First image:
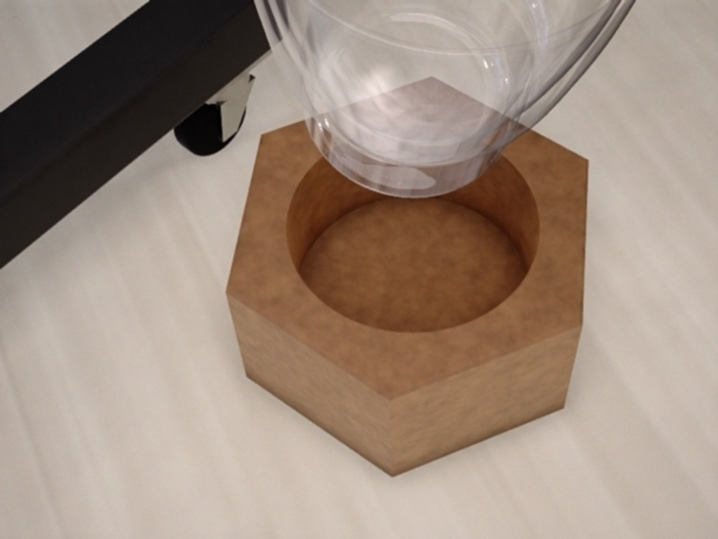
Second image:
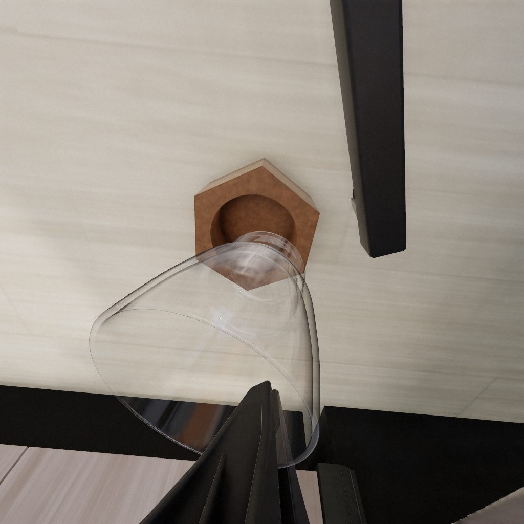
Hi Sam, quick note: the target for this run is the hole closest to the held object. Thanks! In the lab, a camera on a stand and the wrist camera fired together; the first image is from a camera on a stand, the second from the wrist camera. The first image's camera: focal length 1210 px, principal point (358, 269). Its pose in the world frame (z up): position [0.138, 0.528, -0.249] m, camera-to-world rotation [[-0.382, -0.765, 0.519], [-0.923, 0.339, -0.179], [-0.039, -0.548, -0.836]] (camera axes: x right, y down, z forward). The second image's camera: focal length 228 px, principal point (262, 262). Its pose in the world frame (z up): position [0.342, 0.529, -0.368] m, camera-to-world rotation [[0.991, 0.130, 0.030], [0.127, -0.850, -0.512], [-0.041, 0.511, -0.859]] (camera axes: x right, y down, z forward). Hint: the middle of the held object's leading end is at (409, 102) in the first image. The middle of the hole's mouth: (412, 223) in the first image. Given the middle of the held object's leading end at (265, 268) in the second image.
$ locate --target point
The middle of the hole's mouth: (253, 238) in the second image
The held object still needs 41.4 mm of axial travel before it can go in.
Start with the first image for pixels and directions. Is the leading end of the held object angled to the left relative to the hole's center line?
Yes
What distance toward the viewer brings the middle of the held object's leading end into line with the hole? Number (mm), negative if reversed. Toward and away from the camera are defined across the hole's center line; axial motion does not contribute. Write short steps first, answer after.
The first image: leading end at (409, 102), hole at (412, 223)
The second image: leading end at (265, 268), hole at (253, 238)
Let g be the gap along the axis, d the offset away from the first image's camera, and s the offset to the right in the first image
s ≈ -0.7 mm
In the first image it looks 34.7 mm out along the axis: 0.58 g + 0.82 d = 34.7
In the second image it looks 12.5 mm across the axis (right is positive): 0.93 d - 0.36 s = 12.5
Solving: g = 41.2 mm, d = 13.2 mm
Answer: 13.2
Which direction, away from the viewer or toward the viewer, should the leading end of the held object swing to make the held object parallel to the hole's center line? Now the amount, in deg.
12 degrees toward
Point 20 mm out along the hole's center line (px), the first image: (412, 183)
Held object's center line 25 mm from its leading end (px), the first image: (417, 57)
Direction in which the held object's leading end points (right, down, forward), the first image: [-0.05, 0.36, 0.93]
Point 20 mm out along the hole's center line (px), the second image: (251, 248)
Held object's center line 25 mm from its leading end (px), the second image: (255, 286)
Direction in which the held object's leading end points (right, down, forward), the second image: [0.27, -0.47, 0.84]
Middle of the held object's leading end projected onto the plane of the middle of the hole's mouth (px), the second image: (266, 244)
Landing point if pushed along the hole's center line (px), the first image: (409, 189)
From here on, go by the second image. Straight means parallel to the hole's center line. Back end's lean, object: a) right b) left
b
